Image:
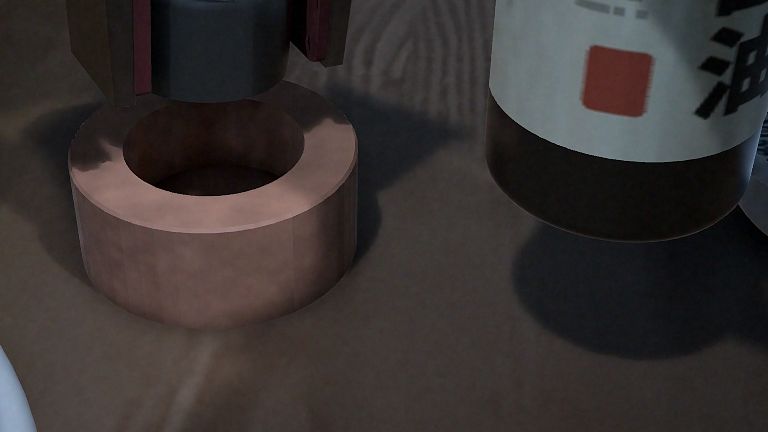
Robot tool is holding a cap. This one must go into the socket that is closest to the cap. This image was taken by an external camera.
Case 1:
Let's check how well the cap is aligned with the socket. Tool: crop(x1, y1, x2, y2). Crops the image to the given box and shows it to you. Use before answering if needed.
crop(50, 0, 370, 320)
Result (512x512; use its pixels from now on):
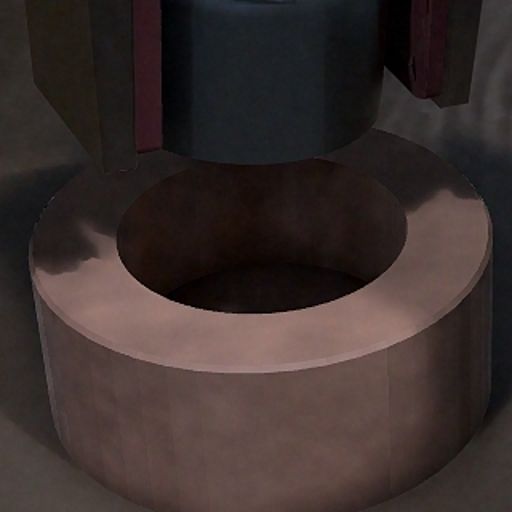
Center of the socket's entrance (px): [262, 229]
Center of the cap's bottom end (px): [244, 94]
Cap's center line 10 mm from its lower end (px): [246, 14]
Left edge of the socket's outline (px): [116, 238]
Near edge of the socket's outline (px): [269, 313]
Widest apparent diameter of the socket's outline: 291 px
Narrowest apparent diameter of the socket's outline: 158 px
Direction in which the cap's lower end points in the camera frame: [-0.10, 0.81, 0.57]
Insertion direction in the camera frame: [-0.02, 0.80, 0.60]
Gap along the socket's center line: 15.8 mm
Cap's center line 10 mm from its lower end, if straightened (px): [238, 15]
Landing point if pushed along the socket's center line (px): [253, 211]
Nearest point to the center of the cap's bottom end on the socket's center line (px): [254, 112]
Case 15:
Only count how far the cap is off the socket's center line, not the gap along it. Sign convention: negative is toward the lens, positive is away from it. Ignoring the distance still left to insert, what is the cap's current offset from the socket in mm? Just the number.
4.2
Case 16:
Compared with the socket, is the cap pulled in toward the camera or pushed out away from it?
Pushed out
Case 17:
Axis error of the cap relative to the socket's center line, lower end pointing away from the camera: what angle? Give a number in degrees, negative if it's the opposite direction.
-1
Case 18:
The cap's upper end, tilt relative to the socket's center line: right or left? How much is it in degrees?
Right, 5°
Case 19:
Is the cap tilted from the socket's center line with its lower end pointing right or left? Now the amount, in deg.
Left, 5°
